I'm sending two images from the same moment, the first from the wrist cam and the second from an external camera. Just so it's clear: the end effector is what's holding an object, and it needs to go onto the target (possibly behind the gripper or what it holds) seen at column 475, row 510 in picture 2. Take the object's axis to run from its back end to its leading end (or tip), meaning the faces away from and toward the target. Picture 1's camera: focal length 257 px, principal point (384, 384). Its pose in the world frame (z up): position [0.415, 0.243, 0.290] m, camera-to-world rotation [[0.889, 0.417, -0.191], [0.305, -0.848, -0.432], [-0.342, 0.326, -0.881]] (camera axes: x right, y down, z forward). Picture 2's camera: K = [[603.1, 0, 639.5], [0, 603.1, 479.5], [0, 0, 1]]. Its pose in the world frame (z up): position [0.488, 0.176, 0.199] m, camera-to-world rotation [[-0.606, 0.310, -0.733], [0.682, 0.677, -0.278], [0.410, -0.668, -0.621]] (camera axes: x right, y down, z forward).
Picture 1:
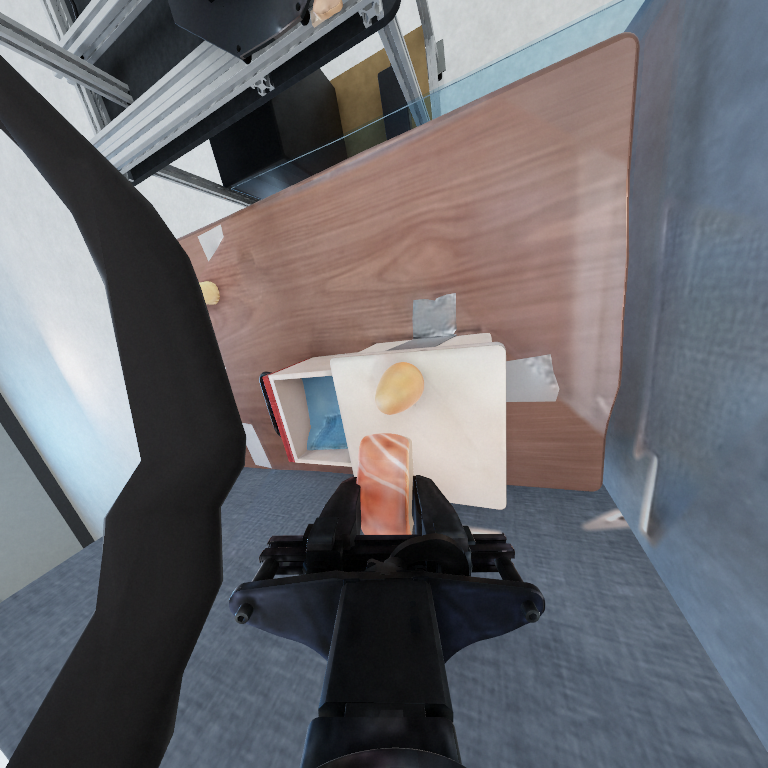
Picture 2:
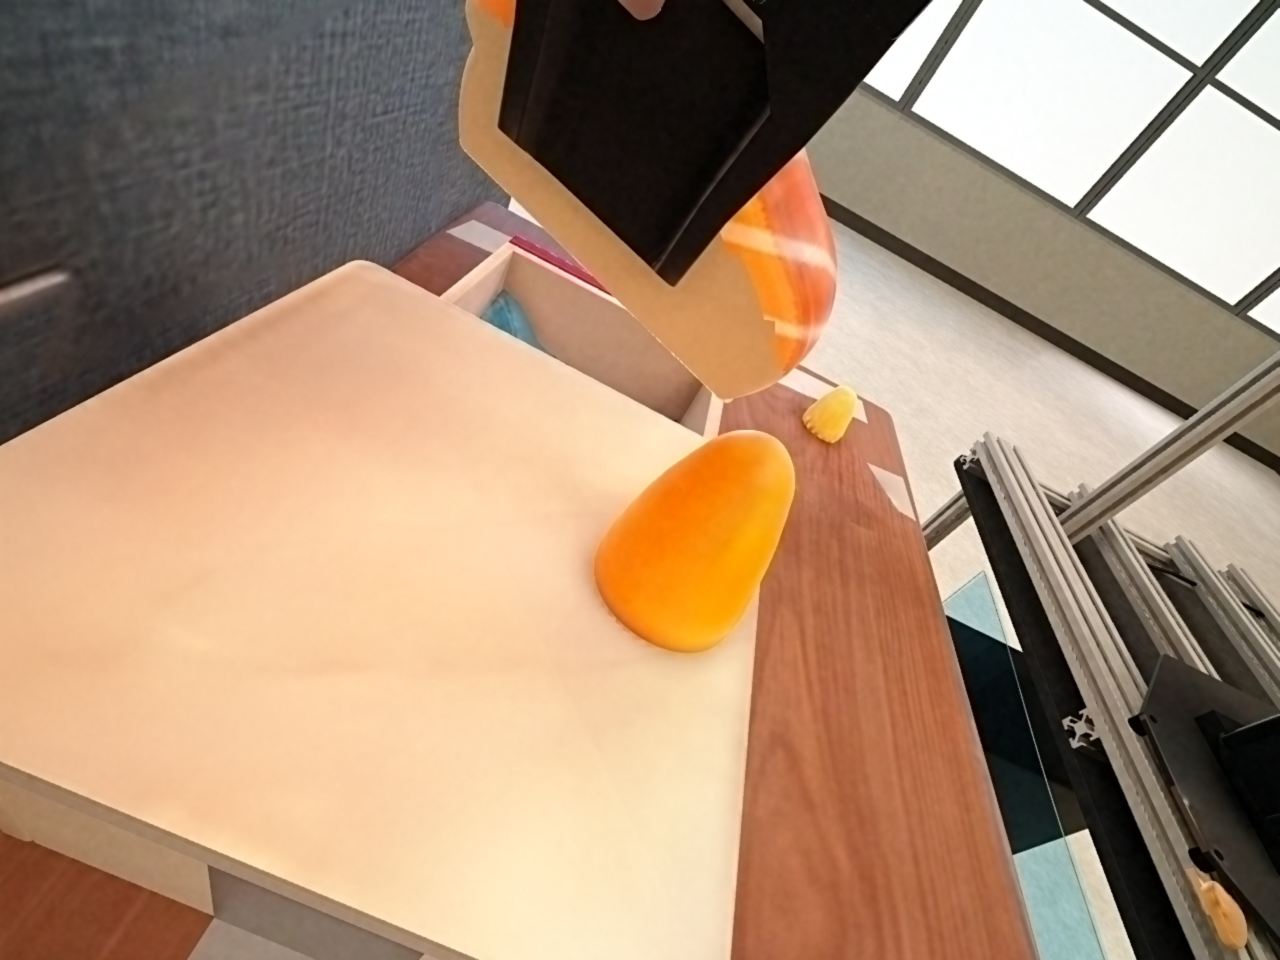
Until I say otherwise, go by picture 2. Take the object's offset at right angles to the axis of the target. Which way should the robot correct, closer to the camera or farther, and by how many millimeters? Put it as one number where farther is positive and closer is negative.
+2.9 mm
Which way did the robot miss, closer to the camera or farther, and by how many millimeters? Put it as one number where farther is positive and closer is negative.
-2.9 mm
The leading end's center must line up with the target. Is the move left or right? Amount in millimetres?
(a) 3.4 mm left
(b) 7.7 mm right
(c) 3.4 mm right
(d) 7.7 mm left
d
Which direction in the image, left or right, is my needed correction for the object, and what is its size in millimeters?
Left, 7.7 mm
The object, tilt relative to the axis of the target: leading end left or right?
left
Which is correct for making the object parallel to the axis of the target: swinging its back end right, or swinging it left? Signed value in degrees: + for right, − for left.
-16
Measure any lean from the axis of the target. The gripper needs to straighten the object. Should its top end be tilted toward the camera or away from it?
away
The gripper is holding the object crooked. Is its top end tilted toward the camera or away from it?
toward
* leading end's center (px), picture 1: (391, 475)
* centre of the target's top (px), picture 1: (415, 432)
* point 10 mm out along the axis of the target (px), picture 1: (412, 438)
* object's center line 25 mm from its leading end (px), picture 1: (380, 493)
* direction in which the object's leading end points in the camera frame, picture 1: [0.25, -0.02, 0.97]
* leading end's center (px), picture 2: (630, 249)
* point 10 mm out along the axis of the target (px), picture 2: (487, 480)
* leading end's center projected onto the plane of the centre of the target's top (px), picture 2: (505, 532)
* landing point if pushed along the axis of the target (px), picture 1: (416, 424)
